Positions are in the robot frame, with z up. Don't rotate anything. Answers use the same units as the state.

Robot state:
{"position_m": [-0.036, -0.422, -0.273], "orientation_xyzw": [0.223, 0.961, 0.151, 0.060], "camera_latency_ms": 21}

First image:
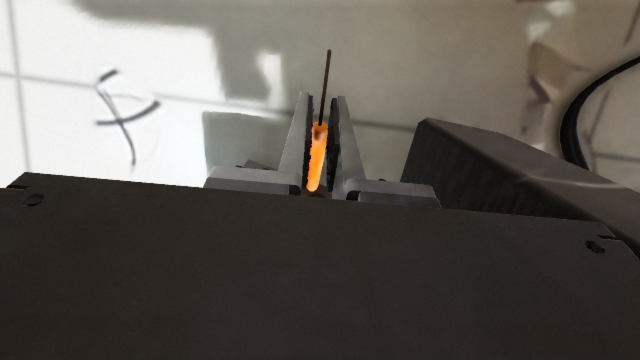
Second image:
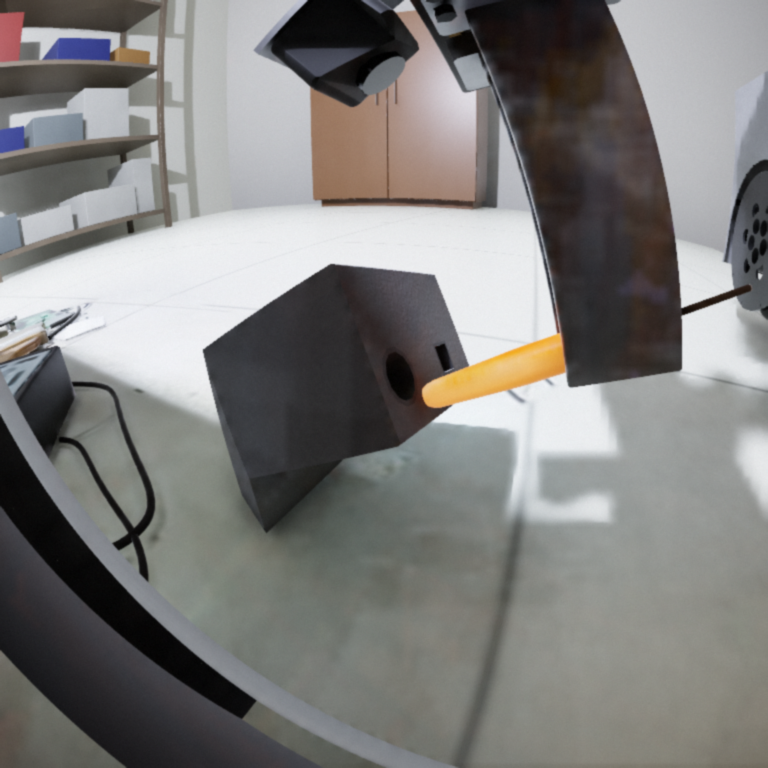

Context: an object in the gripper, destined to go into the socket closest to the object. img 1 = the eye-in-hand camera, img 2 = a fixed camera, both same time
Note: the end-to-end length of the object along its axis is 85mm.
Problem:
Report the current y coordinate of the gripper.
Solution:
-0.422 m
